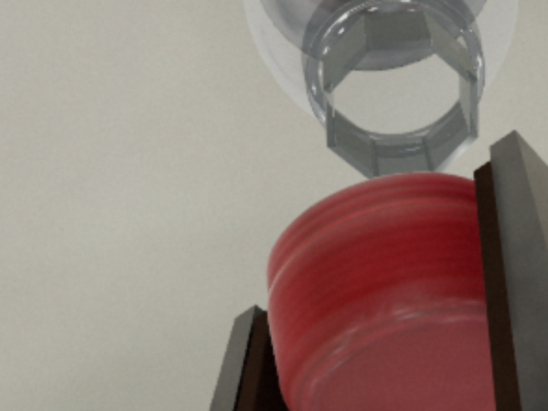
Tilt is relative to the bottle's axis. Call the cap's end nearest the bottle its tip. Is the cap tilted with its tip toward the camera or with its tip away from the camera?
It's tilted 22° with its tip toward the camera.

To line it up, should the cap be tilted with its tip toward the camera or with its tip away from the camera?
Tilt it 22° with its tip away from the camera.

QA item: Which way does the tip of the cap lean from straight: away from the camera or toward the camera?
The tip leans 22° toward the camera.

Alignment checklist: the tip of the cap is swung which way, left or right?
left

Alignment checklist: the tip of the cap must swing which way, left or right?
right

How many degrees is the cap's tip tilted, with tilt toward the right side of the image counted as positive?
-5°

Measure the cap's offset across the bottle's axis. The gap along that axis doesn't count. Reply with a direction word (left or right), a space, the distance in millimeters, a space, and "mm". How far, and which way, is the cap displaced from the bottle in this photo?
left 3.9 mm

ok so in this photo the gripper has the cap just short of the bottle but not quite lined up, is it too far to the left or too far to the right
too far to the left
